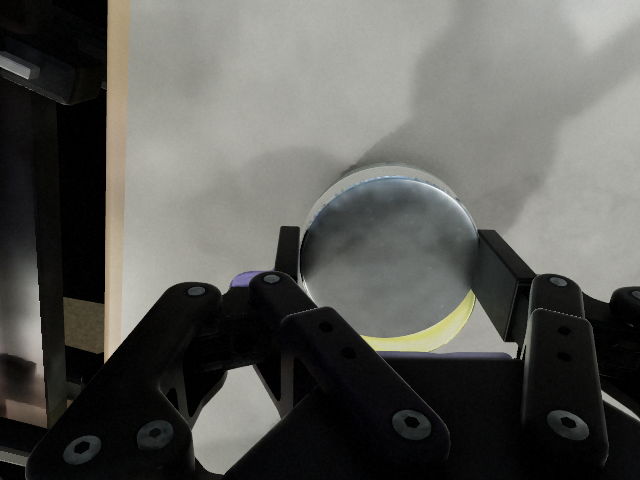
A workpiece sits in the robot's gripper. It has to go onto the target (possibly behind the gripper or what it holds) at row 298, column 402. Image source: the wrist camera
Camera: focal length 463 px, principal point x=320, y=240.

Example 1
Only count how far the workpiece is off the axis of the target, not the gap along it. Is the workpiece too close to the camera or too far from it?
Too close
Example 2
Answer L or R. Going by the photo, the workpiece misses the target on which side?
L
